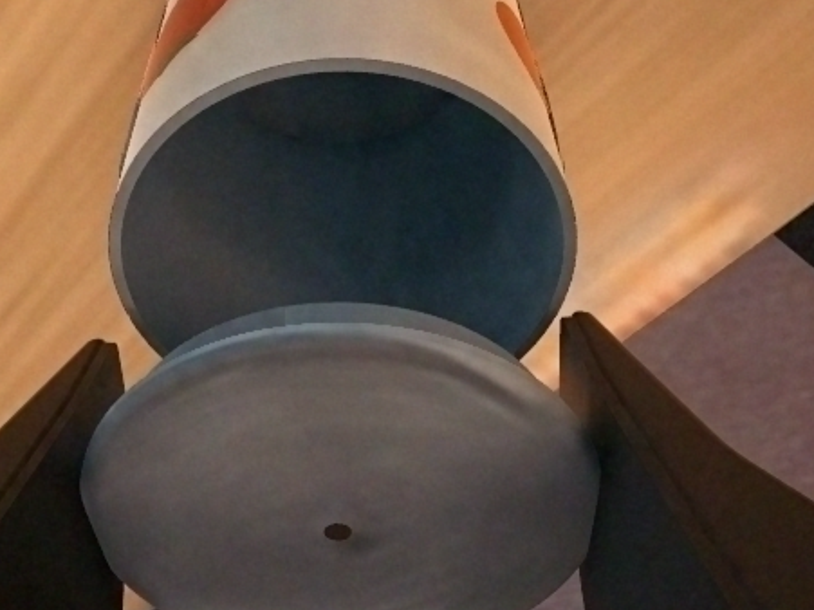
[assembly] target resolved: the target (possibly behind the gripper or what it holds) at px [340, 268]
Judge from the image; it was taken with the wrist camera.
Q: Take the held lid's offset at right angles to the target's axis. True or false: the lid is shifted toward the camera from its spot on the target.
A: False
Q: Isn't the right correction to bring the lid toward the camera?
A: Yes
